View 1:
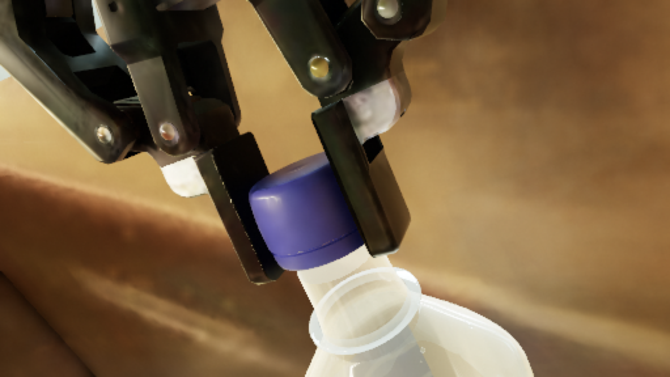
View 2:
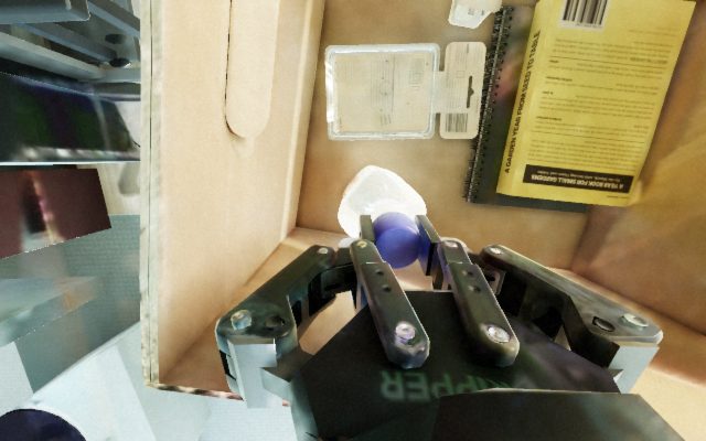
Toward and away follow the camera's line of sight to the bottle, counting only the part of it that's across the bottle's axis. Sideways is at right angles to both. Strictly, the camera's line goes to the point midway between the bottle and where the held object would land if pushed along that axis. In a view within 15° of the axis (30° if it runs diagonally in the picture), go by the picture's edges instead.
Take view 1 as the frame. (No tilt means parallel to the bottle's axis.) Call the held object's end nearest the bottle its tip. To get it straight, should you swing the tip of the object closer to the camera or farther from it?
farther
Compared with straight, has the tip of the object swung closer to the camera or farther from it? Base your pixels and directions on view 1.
closer
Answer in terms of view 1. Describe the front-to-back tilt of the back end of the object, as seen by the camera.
Leaning away from the camera
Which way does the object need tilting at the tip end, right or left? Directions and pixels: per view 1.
Right
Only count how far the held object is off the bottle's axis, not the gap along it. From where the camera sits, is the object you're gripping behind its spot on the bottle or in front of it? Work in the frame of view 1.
Behind
